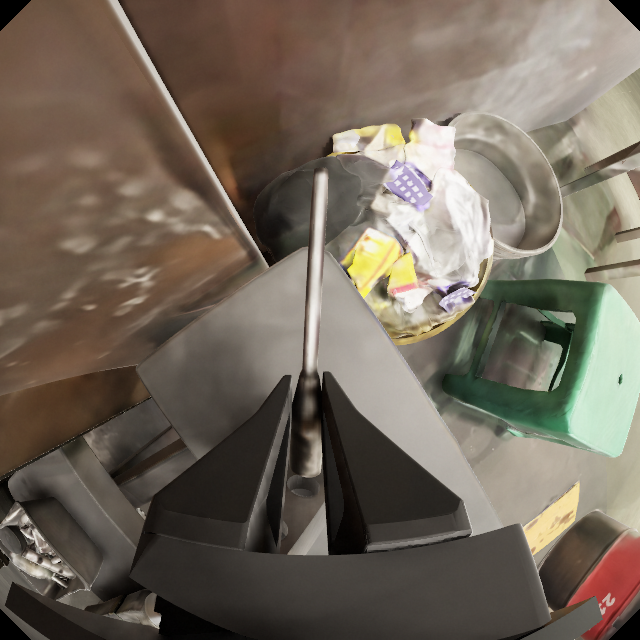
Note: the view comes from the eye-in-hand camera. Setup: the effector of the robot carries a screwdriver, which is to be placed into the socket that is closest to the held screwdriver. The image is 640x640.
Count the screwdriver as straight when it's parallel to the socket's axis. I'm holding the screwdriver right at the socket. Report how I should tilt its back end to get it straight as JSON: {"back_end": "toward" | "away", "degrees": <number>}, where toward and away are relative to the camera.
{"back_end": "toward", "degrees": 5}
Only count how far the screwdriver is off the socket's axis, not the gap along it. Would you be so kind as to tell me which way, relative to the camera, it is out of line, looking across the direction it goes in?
Away from the camera
